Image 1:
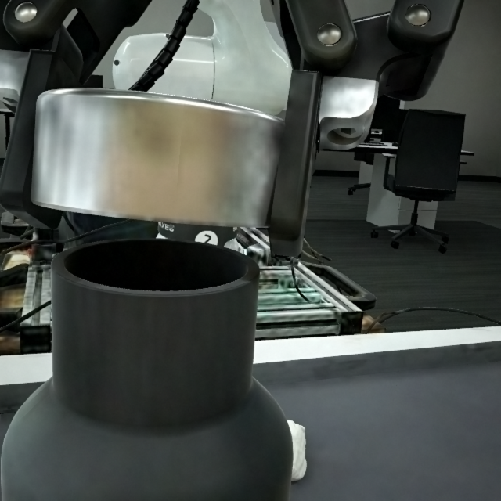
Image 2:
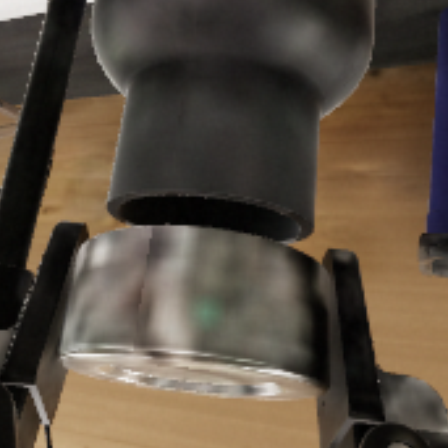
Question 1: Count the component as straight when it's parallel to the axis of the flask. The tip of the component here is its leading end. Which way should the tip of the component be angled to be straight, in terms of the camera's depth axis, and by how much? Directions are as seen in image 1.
Away from the camera, 8°
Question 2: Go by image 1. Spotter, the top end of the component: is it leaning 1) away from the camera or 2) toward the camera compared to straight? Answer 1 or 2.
1
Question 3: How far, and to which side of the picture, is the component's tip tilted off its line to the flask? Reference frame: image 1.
3° to the left
